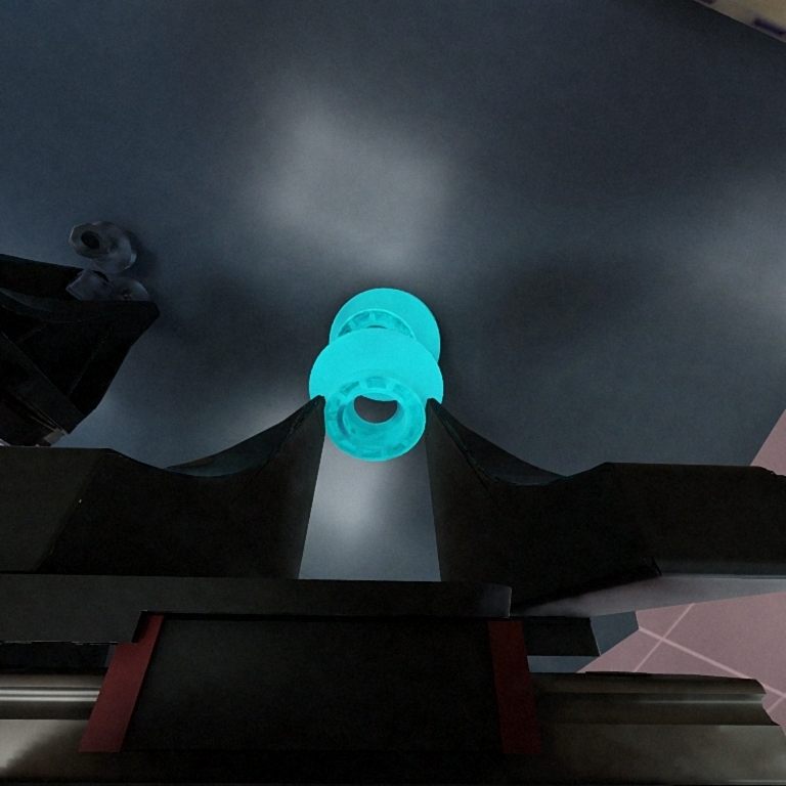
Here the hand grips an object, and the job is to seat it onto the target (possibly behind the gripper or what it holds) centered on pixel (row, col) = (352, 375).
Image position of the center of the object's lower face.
(376, 391)
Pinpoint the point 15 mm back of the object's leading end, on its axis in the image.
(375, 407)
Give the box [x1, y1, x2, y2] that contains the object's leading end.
[310, 327, 442, 444]
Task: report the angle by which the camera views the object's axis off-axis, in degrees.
29
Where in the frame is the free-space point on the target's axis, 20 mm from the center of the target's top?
(366, 358)
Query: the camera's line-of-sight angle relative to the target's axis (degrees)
13
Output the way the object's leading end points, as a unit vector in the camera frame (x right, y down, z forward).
[-0.01, -0.48, 0.88]
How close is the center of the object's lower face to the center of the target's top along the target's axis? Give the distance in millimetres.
Unclear from nearly end-on: about 2 to 20 mm. A side view would settle it.
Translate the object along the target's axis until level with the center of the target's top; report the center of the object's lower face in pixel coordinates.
(380, 385)
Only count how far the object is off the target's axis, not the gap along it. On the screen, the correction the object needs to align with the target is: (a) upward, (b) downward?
(a) upward
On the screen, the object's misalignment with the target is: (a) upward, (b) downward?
(b) downward
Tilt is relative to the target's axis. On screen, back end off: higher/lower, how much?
Lower, 15°
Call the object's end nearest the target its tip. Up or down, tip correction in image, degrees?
Down 15°
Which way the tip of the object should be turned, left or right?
It should be turned to the right.
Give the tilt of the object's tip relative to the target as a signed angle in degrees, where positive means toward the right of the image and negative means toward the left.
-8°
